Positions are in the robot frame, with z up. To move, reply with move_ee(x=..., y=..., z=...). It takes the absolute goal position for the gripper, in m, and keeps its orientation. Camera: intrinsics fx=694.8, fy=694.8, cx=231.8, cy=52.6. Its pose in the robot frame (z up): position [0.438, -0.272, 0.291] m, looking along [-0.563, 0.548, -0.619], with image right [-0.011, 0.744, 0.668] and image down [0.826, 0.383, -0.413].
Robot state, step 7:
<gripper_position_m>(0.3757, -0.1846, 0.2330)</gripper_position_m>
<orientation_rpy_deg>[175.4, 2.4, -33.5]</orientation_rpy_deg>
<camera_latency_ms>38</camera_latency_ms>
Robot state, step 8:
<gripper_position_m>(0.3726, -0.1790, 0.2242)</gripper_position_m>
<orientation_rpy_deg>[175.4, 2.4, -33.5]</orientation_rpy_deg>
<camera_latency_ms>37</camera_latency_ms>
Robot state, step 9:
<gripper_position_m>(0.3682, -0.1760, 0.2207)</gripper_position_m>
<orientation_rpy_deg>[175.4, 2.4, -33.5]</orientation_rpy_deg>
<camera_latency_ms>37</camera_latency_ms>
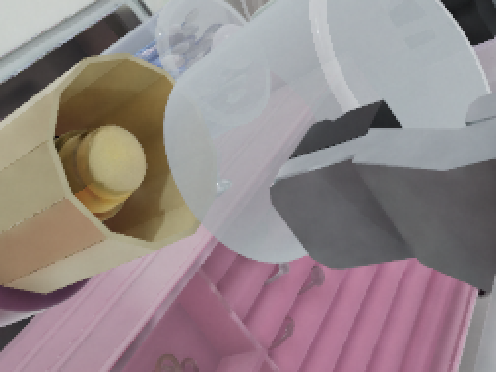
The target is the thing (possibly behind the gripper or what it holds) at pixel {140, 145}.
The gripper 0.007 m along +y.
move_ee(x=0.3682, y=-0.1690, z=0.2207)
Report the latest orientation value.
[175.4, 2.4, -33.5]
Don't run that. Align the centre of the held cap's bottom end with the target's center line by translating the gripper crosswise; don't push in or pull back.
move_ee(x=0.3720, y=-0.2016, z=0.2207)
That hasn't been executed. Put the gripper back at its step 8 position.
move_ee(x=0.3726, y=-0.1790, z=0.2242)
